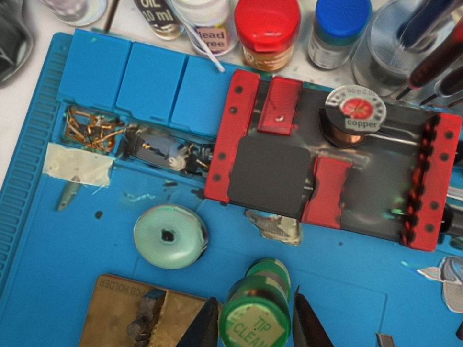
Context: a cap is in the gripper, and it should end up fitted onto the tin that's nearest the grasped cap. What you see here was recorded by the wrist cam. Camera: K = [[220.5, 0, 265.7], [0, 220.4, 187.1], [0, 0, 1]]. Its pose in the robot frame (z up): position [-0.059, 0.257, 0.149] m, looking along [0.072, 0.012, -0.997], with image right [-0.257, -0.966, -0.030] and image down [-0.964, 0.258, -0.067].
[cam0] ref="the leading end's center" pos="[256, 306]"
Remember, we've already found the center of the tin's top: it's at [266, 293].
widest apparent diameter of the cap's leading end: 63 px
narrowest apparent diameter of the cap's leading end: 61 px
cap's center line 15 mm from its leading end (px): [255, 326]
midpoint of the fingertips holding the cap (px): [256, 304]
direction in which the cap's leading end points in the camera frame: [-0.02, -0.01, 1.00]
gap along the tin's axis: 13.4 mm
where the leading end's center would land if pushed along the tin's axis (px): [258, 294]
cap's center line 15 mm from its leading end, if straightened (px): [253, 323]
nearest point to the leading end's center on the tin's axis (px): [265, 304]
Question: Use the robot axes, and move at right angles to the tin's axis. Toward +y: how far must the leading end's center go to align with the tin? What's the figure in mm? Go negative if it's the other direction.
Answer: -4.3
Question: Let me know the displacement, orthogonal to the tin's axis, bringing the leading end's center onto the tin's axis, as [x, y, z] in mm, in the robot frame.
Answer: [-0.5, -4.3, 0.0]
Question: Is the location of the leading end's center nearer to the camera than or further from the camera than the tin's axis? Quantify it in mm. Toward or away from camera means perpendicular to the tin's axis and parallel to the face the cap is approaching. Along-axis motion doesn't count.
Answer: further, 1.1 mm
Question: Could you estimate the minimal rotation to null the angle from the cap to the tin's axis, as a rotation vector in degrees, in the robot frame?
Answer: [-2, 5, 0]
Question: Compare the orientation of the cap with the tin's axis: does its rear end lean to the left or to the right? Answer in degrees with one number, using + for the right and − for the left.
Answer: 3
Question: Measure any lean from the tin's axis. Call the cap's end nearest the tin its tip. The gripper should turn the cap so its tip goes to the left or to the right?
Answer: So the tip goes to the right.
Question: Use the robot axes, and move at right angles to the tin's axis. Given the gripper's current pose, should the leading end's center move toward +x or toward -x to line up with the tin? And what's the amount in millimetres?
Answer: -x, 0.5 mm
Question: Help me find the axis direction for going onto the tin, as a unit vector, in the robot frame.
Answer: [0.00, 0.00, -1.00]
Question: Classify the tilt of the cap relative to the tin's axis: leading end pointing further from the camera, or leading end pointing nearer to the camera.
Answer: nearer
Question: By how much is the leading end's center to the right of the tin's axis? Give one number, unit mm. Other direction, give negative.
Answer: -4.2
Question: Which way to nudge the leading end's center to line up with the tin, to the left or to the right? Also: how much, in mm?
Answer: right, 4.2 mm
